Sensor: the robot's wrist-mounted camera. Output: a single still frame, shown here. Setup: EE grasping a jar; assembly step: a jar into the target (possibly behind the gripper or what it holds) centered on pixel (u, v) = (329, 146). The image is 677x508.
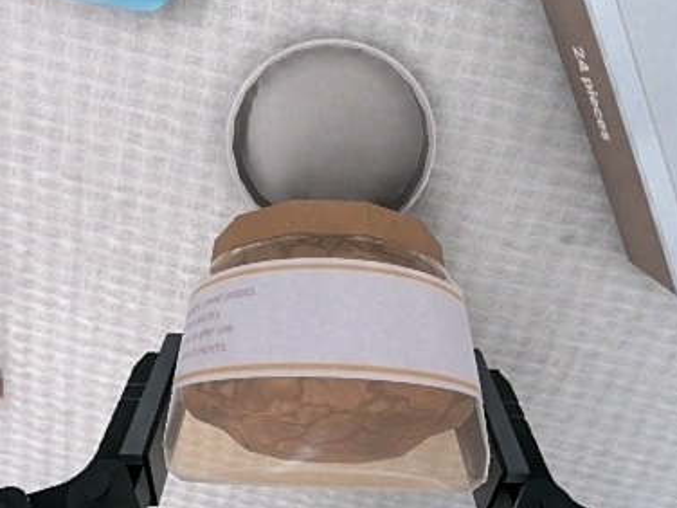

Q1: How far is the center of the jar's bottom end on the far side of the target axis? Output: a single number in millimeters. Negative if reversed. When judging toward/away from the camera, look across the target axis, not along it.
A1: 31.3

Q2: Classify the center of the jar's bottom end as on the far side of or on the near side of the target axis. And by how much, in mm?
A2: 31.3 mm to the far side

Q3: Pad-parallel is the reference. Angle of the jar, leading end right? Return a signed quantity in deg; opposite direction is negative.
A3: 0

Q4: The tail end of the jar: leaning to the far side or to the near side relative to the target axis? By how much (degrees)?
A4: 39° to the far side

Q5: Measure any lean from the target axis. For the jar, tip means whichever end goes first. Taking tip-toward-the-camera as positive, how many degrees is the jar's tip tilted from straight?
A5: 39 degrees
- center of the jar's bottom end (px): (326, 256)
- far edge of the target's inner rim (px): (325, 237)
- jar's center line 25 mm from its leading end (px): (325, 331)
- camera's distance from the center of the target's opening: 17.1 cm
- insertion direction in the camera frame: [0.05, -0.26, 0.96]
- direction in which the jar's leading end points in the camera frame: [0.03, -0.81, 0.59]

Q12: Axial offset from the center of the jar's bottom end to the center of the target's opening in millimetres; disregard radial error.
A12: Hard to tell from nearly end-on: about 26 to 44 mm. A look from the side would settle it.
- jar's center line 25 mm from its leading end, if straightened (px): (325, 296)
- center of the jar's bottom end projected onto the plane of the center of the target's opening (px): (328, 220)
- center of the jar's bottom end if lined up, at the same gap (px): (328, 168)
